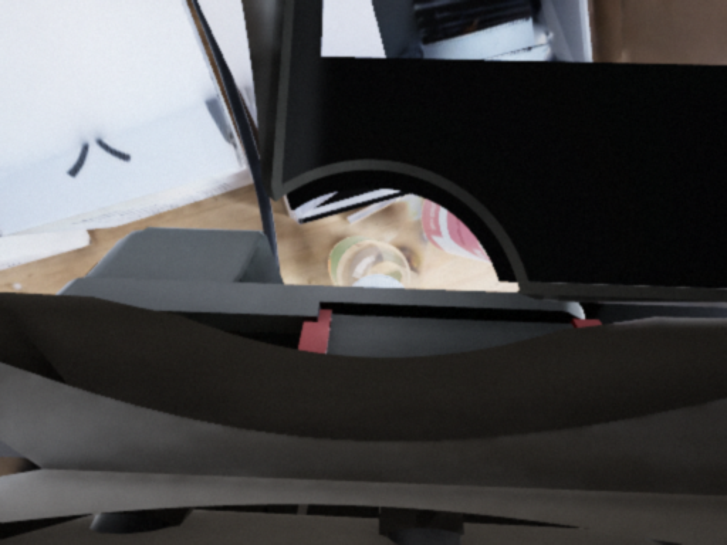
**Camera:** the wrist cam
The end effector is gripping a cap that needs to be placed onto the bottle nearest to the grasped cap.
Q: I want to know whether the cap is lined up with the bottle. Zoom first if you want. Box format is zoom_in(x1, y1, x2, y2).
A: zoom_in(280, 210, 470, 400)
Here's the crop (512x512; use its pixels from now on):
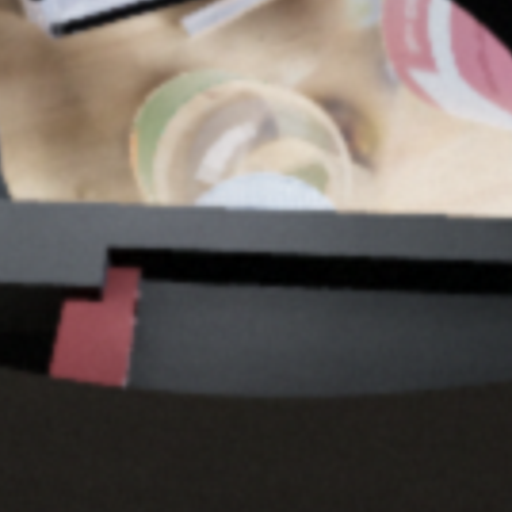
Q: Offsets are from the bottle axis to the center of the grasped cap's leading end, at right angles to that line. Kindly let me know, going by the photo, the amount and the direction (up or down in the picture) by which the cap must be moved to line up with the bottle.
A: Up, 4 mm
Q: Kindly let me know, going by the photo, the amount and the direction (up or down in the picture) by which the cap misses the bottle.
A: Down, 4 mm
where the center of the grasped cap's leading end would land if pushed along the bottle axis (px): [248, 247]
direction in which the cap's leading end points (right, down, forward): [0.02, -0.21, 0.98]
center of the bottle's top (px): [319, 220]
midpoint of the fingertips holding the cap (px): [265, 232]
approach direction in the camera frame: [-0.25, -0.17, 0.95]
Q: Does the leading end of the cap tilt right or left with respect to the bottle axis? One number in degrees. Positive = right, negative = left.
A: 16
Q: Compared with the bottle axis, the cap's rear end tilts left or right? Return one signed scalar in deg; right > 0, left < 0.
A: -16
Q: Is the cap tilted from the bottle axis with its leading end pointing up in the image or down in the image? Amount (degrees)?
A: up, 2°
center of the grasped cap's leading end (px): [262, 260]
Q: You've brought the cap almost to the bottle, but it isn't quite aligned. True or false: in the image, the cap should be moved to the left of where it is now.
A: False
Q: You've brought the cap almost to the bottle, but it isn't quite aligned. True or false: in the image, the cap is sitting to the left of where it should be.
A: True
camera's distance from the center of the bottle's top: 17.3 cm
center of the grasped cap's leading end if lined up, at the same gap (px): [336, 231]
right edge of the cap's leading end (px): [352, 261]
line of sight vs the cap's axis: 18°
